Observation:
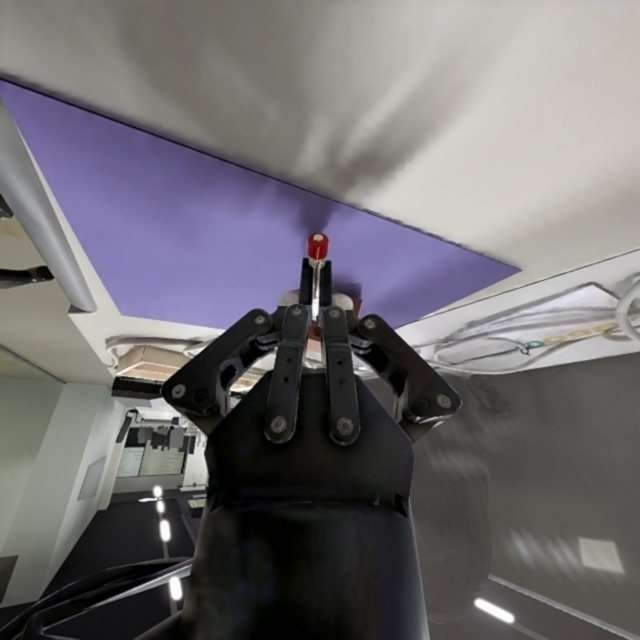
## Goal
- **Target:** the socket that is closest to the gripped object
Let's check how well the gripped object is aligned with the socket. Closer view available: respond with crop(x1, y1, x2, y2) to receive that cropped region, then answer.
crop(260, 260, 360, 360)
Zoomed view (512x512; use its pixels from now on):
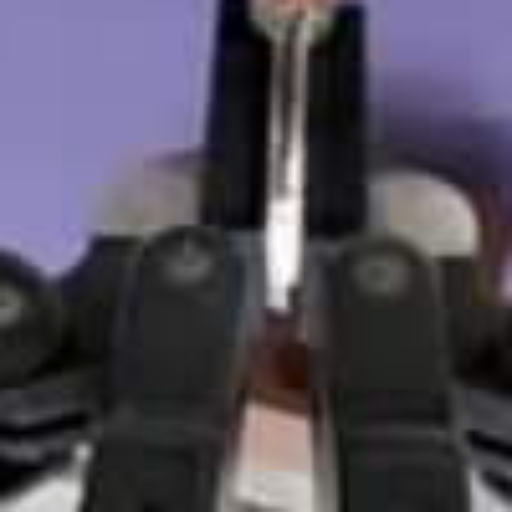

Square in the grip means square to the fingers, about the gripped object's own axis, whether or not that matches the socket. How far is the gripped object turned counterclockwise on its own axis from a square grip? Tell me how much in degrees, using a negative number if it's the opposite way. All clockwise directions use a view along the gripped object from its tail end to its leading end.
-17

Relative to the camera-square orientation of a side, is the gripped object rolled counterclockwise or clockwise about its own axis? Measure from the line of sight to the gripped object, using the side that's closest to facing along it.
clockwise

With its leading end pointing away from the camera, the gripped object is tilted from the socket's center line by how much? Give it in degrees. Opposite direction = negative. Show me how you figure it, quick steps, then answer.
Leading end at [277, 304]
50 mm back along its center line: [288, 84]
If it were straight, that would be at [240, 146]
The difference has a component of 55.3 px away from the camera
At about 6.98 px/mm, that's 55.3 / 6.98 = 7.9 mm
Its tail end leans asin(7.9 / 50) = 9° that way, so its leading end points towards the camera
So: -9

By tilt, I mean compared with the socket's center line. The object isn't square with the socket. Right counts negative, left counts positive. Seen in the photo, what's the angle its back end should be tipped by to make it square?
9°

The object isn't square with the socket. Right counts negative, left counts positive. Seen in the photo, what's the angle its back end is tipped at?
-9°
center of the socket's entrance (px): [300, 364]
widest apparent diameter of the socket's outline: 60 px
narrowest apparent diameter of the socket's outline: 56 px
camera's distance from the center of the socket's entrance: 24.1 cm
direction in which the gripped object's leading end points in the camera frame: [-0.05, 0.55, 0.83]
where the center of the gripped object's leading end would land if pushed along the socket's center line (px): [291, 364]
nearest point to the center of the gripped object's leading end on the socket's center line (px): [287, 305]
